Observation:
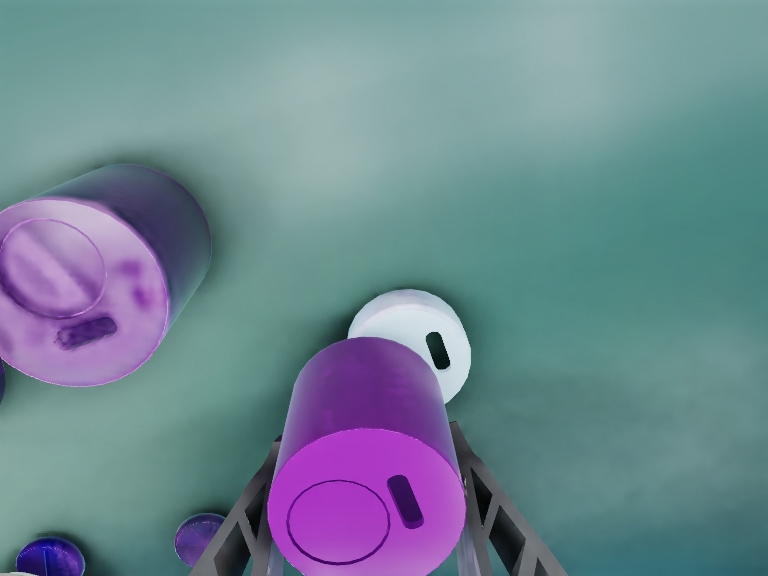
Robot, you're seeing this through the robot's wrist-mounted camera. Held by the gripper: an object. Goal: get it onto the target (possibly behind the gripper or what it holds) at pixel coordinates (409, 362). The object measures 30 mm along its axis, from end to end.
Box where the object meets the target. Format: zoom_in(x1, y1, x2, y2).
zoom_in(220, 240, 530, 550)
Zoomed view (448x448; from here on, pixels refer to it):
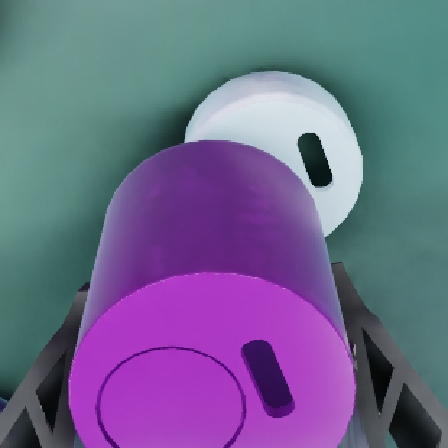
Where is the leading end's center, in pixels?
[212, 238]
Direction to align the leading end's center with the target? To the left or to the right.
right
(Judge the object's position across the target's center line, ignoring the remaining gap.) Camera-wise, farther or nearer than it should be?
Farther
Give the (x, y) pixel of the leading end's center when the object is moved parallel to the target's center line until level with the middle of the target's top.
[212, 226]
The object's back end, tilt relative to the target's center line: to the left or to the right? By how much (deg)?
left, 1°
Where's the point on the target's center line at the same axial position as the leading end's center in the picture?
[275, 187]
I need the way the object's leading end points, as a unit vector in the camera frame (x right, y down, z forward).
[-0.02, -0.33, 0.94]
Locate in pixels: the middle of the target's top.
[273, 176]
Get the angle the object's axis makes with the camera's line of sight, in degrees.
30°
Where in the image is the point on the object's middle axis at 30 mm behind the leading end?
[212, 396]
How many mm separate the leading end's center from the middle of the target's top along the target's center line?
3.0 mm
